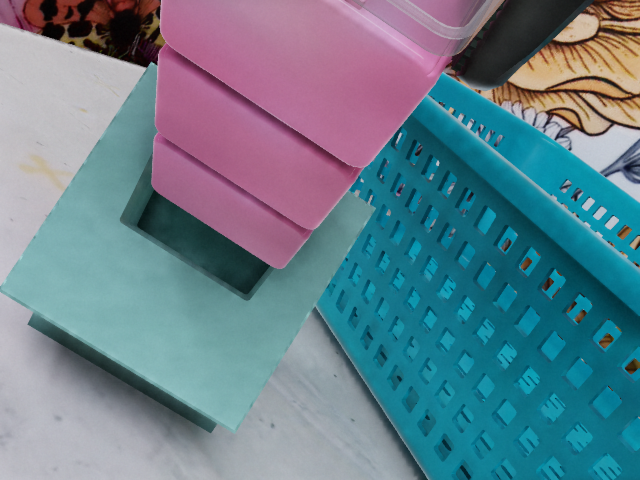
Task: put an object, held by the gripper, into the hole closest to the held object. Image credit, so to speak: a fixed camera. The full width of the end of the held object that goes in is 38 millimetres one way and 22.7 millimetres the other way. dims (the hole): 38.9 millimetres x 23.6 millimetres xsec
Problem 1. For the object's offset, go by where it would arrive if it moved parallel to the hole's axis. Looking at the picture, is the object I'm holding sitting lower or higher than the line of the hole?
higher
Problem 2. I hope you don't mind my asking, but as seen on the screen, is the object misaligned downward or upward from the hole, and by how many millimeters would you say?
Upward, 5.6 mm
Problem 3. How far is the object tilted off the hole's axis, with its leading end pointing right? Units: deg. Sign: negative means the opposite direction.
-8
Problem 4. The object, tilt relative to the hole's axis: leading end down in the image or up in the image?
Down
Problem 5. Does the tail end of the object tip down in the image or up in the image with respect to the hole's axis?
Up
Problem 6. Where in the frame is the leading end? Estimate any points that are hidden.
[243, 190]
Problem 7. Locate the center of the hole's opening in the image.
[211, 217]
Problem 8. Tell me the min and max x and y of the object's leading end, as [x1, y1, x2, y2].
[150, 112, 329, 272]
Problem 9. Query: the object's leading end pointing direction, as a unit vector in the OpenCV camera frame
[-0.25, 0.27, 0.93]
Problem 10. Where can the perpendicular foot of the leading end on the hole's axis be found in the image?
[210, 216]
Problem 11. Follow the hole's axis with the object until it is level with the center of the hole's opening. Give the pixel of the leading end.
[242, 192]
